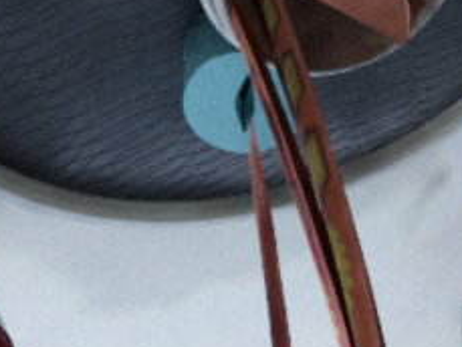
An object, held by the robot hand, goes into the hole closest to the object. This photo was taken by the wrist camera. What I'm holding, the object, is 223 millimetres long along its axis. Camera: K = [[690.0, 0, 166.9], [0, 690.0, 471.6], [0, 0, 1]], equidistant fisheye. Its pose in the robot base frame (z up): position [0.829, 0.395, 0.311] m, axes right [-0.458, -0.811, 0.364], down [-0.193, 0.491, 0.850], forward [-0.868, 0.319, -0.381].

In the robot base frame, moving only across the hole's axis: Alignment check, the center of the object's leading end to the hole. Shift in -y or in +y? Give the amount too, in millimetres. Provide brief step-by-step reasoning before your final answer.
Move right ≈ -1.0 mm, along [-0.33, -0.86, 0.39]
Move away from the camera ≈ -15.6 mm, along [-0.90, 0.41, 0.14]
y: -1.0 × -0.86 + -15.6 × 0.41 = -5.5 mm
So: -y, 5.5 mm

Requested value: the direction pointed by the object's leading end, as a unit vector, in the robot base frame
[-0.32, -0.24, -0.92]

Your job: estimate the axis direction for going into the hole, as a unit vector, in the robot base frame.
[-0.28, -0.31, -0.91]

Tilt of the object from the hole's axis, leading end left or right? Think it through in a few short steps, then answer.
Leading end at (250, 141)
50 mm back along its center line: (260, 203)
If it were straight, that would be at (254, 209)
The difference has a component of 5.9 px right
At about 2.56 px/mm, that's 5.9 / 2.56 = 2.3 mm
Its tail end leans asin(2.3 / 50) = 3° that way, so its leading end points left
So: Left

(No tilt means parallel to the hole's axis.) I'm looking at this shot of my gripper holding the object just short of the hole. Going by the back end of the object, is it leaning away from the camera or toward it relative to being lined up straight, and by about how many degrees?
Toward the camera, 3°

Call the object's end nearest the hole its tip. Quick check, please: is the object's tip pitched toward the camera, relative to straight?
No

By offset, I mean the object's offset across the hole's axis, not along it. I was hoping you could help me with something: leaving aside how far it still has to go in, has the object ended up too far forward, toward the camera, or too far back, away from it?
back

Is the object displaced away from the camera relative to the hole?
Yes

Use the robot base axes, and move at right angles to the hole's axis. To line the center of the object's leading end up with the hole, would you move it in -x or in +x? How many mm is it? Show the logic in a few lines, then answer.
Move right ≈ -1.0 mm, along [-0.33, -0.86, 0.39]
Move away from the camera ≈ -15.6 mm, along [-0.90, 0.41, 0.14]
x: -1.0 × -0.33 + -15.6 × -0.9 = 14.4 mm
So: +x, 14.4 mm
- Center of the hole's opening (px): (244, 104)
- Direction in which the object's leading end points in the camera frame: [0.01, -0.84, 0.55]
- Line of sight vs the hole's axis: 30°
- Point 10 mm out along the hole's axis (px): (245, 115)
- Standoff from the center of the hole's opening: 7.2 mm
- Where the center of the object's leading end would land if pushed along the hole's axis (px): (249, 133)
